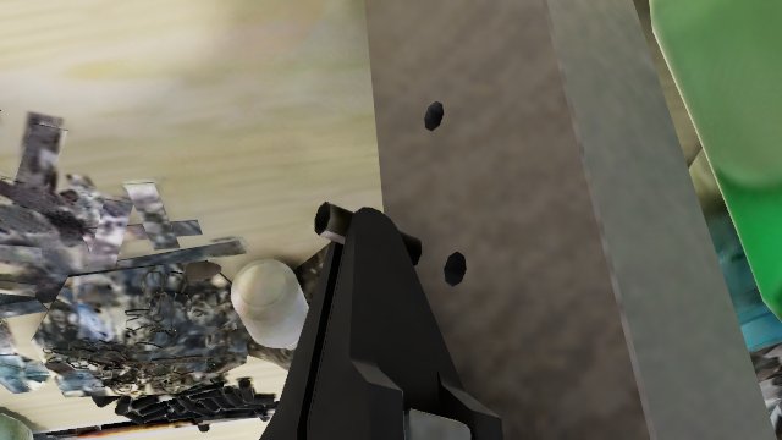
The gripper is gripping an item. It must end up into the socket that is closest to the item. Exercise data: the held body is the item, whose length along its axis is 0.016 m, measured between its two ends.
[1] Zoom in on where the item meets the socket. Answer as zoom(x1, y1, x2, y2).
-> zoom(250, 140, 520, 410)
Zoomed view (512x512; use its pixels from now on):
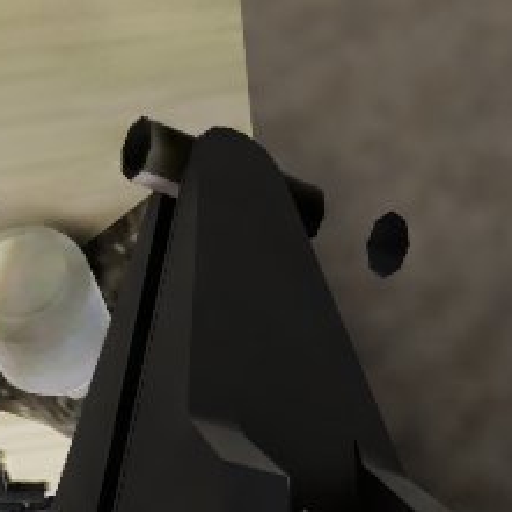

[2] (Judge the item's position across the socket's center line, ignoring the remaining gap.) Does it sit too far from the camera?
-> No.

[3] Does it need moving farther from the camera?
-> Yes.

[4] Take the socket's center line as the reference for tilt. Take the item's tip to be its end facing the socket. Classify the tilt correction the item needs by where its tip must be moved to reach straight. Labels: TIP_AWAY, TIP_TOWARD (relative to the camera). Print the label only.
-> TIP_AWAY

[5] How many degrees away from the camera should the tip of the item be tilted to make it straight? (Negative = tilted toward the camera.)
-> 5°

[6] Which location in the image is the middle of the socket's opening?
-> (387, 244)

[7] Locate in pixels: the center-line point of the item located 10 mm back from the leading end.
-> (206, 174)

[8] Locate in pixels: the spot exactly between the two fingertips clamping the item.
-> (217, 123)

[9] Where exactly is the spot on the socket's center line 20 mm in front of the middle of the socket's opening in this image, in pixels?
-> (206, 173)

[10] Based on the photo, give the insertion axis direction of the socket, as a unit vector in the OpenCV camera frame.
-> [0.75, 0.31, 0.58]

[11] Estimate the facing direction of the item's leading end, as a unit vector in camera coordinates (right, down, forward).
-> [0.80, 0.32, 0.51]

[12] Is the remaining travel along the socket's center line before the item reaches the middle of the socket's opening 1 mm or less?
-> no

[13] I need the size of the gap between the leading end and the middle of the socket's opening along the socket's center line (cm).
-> 1.12

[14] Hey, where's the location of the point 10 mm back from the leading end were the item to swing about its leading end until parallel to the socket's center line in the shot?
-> (212, 175)

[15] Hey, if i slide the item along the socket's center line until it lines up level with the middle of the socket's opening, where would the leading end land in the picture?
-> (406, 252)
